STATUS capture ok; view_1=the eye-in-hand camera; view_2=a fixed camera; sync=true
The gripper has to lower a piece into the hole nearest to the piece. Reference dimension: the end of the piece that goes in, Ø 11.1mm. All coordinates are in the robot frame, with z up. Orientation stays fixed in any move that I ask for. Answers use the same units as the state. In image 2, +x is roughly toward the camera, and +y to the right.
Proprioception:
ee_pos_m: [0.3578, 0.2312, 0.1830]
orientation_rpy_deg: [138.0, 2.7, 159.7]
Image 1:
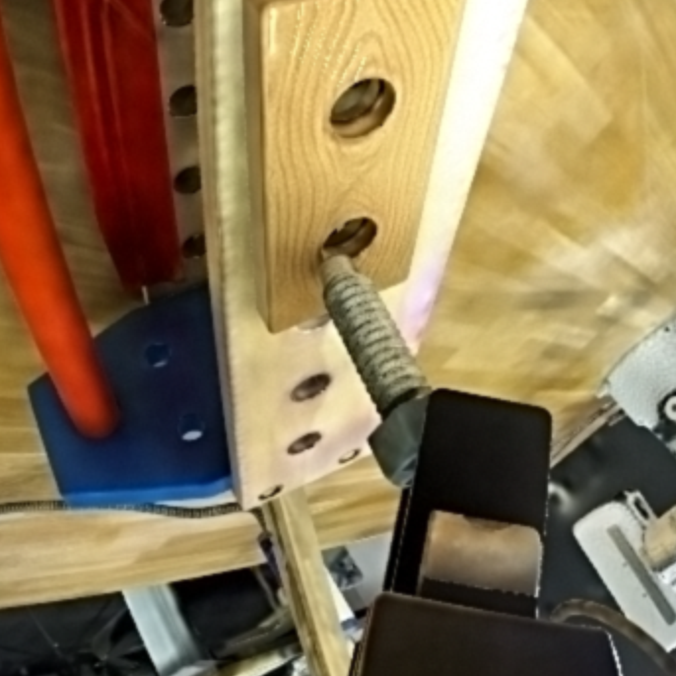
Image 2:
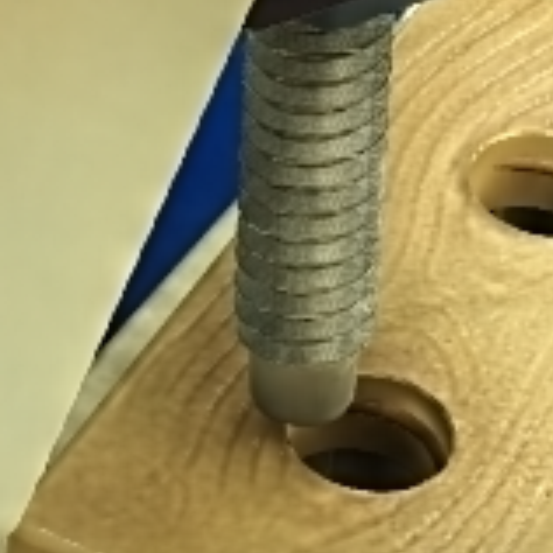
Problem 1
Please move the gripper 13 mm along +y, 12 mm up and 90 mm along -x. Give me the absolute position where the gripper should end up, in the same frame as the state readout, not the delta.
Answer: [0.2678, 0.2442, 0.1950]
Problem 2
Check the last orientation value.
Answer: [138.0, 2.7, 159.7]
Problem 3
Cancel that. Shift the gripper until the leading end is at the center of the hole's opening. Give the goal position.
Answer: [0.3571, 0.2371, 0.1801]
